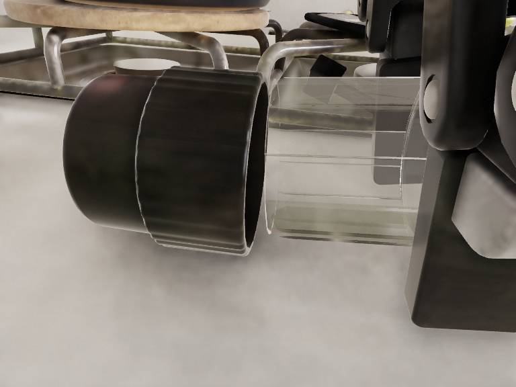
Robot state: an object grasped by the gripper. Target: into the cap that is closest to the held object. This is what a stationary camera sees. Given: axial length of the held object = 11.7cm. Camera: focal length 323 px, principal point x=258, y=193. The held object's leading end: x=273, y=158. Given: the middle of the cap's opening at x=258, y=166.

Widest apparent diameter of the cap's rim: 165 px
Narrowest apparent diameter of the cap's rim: 17 px
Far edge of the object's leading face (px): x=278, y=159
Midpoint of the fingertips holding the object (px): x=426, y=236
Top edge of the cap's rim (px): x=266, y=83
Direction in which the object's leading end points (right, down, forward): [-0.99, -0.05, 0.13]
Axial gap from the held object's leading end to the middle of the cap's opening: 3.5 mm
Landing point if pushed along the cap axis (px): x=258, y=157
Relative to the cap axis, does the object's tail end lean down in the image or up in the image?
Up
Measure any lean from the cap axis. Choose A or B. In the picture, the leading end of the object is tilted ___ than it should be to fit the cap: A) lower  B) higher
A
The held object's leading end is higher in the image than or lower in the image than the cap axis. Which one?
Higher
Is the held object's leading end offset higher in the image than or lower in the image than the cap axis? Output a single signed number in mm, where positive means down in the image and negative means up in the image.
-2.3
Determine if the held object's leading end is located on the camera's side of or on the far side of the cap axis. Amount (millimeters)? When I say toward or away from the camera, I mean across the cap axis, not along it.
Hard to tell from this view: probably between 9.0 mm to the camera's side and 2.0 mm to the far side. A closer look or another angle would help.
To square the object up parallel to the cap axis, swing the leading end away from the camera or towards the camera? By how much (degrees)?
2° towards
